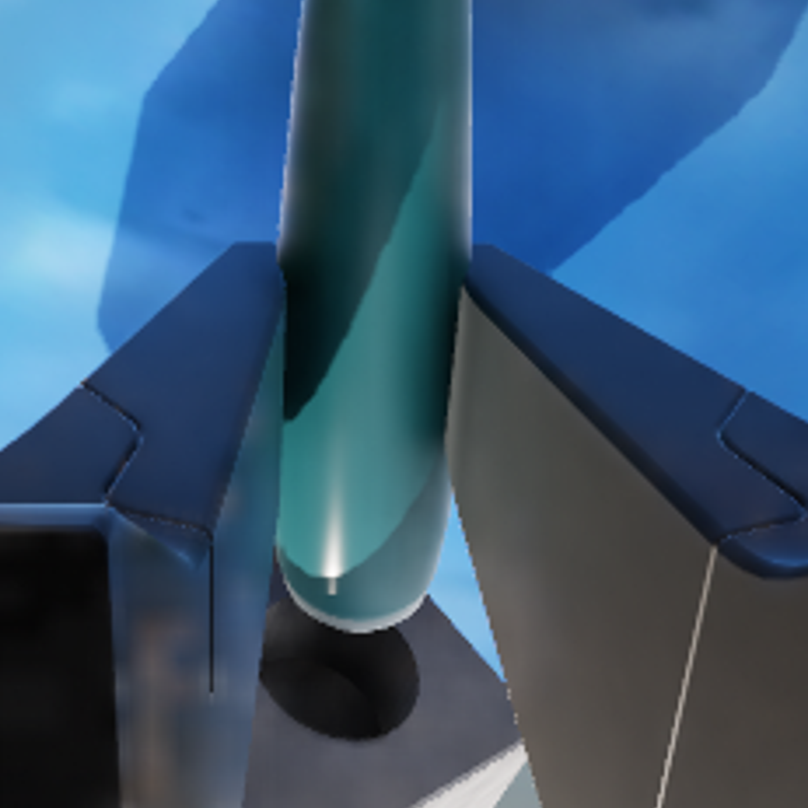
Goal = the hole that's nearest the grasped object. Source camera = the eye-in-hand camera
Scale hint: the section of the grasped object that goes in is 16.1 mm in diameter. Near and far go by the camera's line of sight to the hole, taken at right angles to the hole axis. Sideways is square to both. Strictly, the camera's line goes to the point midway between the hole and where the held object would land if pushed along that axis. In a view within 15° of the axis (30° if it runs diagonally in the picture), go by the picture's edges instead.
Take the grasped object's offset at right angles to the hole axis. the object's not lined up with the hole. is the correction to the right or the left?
to the right
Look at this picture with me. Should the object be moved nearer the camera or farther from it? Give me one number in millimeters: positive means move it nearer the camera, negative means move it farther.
-1 mm
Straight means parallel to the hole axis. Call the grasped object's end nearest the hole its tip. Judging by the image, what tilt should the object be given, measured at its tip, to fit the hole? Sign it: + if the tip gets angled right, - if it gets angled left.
-14°
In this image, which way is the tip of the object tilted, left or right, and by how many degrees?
Right, 14 degrees
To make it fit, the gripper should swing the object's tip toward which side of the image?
Left
